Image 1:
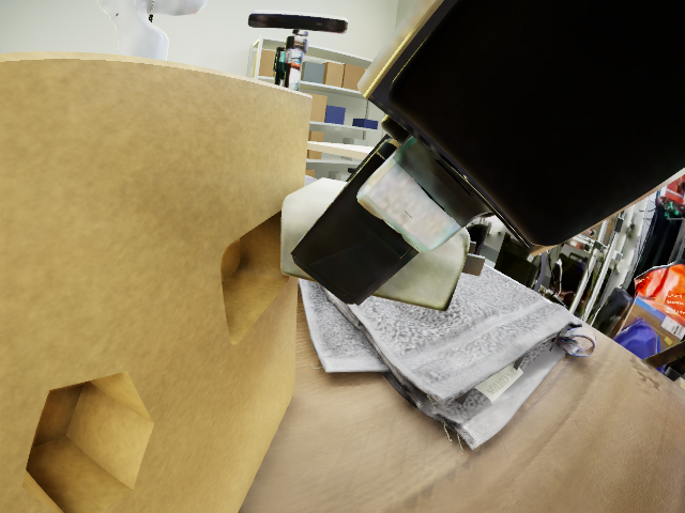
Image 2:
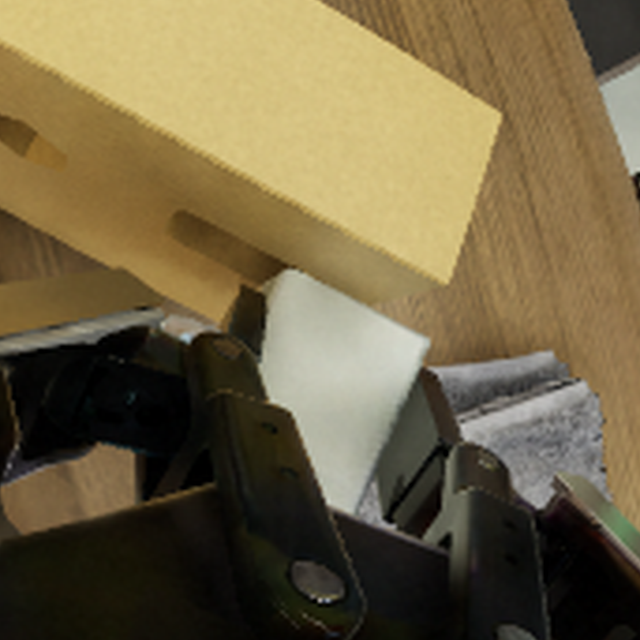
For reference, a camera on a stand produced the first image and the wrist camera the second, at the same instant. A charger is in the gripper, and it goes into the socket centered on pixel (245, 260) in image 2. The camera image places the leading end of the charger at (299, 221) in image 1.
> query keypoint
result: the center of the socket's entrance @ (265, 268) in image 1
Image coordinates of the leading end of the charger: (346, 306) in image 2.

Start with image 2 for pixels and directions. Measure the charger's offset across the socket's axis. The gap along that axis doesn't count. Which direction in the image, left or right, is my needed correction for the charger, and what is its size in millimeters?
Left, 25.7 mm

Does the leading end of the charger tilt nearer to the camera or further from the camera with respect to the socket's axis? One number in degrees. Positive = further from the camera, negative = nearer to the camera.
-1

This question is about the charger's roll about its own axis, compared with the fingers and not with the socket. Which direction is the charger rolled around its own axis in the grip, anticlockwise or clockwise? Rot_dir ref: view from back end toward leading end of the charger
Clockwise

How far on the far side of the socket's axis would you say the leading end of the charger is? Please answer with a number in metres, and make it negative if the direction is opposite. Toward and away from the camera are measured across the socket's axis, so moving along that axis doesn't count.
0.0018

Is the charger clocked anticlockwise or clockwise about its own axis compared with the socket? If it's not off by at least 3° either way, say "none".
none
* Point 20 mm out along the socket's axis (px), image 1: (341, 285)
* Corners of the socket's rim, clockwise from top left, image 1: (219, 252), (294, 201), (291, 277), (230, 355)
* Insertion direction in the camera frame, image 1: [-0.97, -0.19, 0.15]
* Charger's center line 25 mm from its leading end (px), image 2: (304, 405)
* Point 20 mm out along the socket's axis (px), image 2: (209, 339)
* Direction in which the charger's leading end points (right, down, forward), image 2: [0.39, -0.84, 0.37]
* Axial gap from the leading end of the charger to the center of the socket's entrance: 0.0002 m
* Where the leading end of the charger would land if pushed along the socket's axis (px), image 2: (346, 306)
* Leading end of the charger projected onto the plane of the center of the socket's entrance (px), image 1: (299, 221)

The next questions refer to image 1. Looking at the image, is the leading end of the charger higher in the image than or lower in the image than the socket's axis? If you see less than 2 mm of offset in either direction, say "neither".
Higher

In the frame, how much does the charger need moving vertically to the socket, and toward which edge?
15.1 mm, toward the bottom edge
